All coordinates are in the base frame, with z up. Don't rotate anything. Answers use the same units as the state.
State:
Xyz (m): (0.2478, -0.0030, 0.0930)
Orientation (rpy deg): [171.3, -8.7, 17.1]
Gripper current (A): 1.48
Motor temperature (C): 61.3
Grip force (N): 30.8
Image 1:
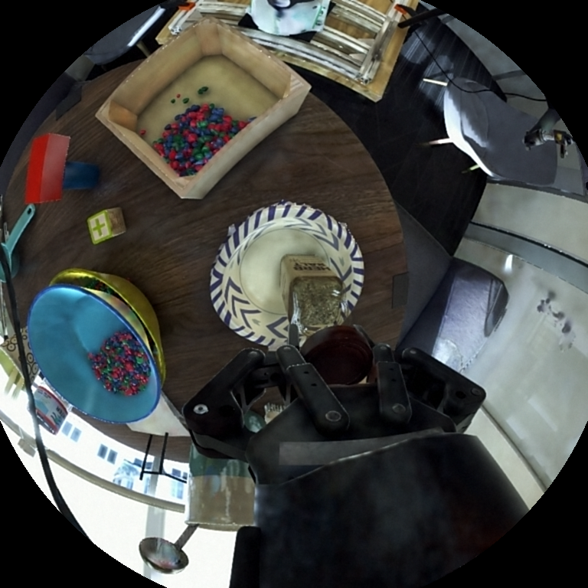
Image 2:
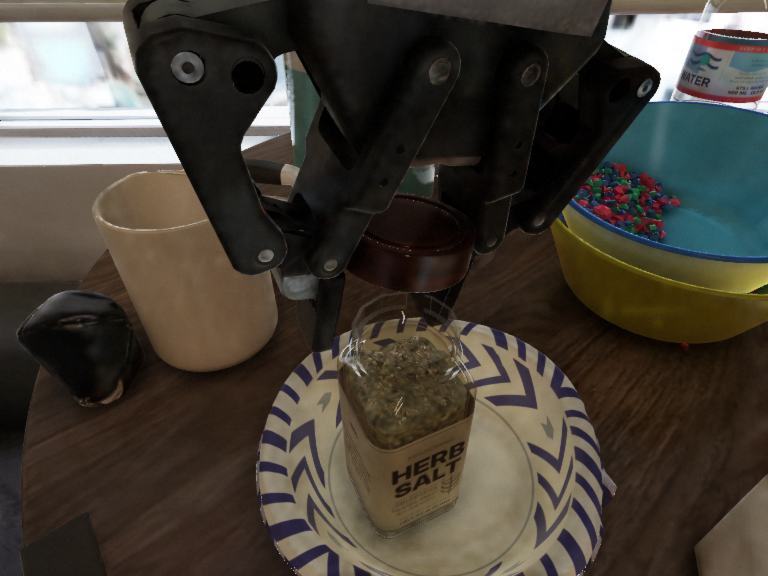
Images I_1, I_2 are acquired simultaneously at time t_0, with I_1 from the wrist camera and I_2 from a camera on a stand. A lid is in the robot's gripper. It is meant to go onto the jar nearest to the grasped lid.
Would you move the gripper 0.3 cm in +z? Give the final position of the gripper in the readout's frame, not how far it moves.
(0.2478, -0.0030, 0.0960)
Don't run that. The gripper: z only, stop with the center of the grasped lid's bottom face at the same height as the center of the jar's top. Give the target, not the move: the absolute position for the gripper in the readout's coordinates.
(0.2478, -0.0030, 0.0687)
